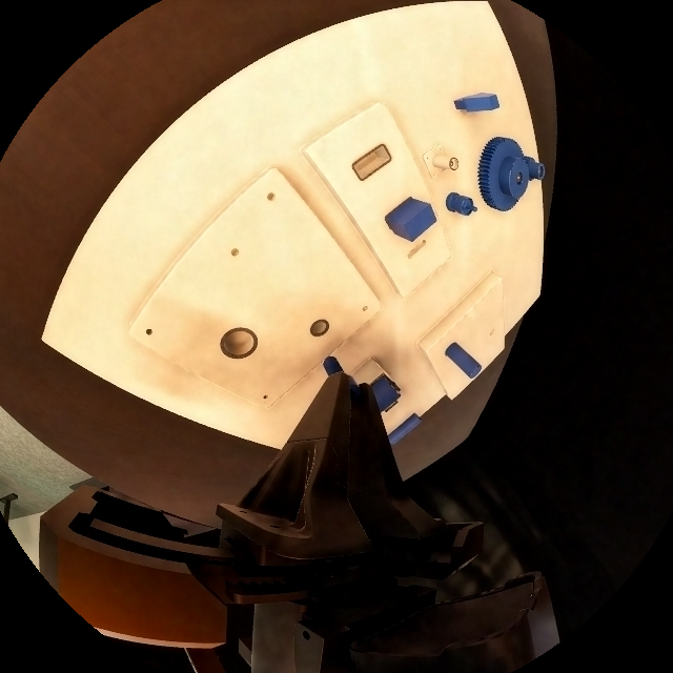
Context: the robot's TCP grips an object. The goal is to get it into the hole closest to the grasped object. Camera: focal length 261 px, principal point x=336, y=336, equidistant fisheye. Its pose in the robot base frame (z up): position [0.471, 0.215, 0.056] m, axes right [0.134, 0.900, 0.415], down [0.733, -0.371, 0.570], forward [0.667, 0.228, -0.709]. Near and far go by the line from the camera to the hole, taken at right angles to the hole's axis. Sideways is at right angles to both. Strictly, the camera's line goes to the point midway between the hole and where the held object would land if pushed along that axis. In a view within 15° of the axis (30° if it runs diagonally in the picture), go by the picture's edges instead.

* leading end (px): x=329, y=362
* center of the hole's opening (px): x=319, y=328
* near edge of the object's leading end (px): x=326, y=357
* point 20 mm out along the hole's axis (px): x=333, y=348
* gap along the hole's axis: 25.9 mm
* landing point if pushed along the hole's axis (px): x=313, y=335
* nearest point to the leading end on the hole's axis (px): x=337, y=354

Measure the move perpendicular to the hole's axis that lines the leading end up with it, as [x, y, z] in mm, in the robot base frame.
[-3.3, 5.1, 0.0]

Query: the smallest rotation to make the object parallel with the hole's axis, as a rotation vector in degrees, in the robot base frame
[-4, 9, 0]

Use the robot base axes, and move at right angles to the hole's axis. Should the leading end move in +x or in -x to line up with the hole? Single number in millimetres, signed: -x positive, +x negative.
3.3

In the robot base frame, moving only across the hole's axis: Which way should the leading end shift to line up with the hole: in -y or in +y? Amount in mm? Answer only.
5.1 mm +y

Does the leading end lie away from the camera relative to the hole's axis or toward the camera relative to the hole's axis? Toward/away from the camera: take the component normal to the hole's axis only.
away
